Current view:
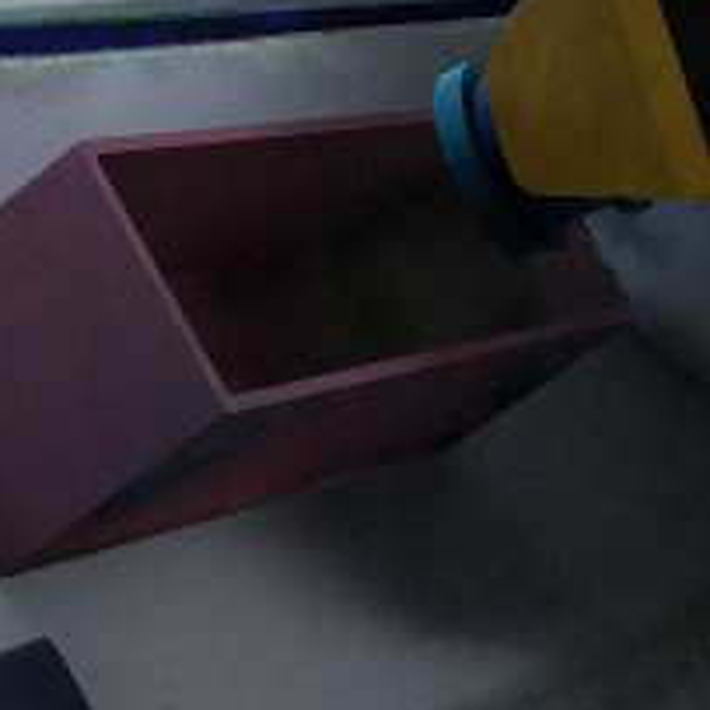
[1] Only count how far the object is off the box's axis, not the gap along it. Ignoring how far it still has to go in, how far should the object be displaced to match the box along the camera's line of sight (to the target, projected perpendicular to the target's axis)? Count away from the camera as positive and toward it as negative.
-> -2.0 mm
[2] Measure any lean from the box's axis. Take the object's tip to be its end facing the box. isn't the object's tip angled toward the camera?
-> yes
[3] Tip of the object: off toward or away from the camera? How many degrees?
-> Toward, 5°
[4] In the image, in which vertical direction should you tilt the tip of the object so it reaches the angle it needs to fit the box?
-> Down
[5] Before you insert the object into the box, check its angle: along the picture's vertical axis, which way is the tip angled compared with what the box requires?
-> Up
